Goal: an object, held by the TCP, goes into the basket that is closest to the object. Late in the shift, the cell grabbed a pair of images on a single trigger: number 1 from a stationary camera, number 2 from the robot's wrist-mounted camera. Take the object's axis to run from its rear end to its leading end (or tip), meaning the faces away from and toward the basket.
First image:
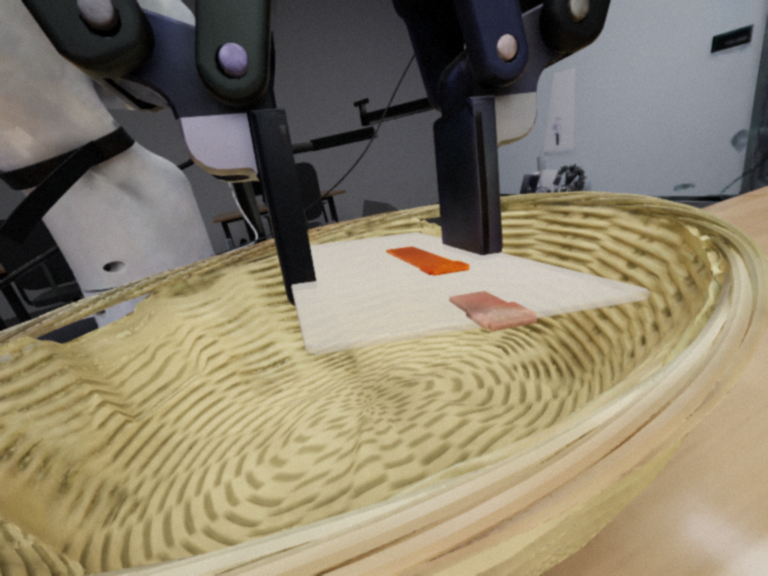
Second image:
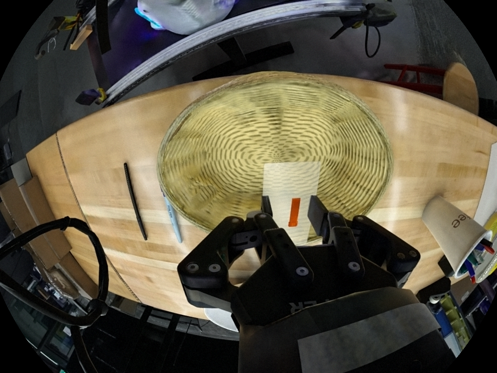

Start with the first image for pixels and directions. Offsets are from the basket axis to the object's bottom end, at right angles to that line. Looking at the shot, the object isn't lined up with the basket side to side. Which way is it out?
Right
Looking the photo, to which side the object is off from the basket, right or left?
Right
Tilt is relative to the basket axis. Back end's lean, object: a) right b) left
a
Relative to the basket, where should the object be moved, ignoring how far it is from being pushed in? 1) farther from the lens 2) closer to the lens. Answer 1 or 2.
1
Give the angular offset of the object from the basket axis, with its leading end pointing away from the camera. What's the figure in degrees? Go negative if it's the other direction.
-4
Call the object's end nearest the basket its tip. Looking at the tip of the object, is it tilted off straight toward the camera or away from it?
Toward
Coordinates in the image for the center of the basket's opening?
[337, 275]
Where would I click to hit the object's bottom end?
[392, 265]
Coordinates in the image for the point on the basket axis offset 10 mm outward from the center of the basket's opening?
[329, 244]
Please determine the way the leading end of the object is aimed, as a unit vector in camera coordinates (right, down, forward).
[0.08, 0.96, 0.27]
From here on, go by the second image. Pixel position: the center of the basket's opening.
[278, 178]
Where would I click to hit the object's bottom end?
[288, 208]
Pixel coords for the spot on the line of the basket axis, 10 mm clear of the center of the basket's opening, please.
[279, 183]
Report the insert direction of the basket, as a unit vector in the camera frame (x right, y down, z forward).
[0.10, -0.44, 0.89]
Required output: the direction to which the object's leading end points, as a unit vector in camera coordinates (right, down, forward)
[-0.02, -0.40, 0.92]
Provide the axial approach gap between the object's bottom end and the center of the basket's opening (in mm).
6.6 mm
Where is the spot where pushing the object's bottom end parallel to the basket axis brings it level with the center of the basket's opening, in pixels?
[288, 204]
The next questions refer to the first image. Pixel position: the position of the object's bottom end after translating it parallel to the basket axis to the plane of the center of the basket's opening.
[397, 290]
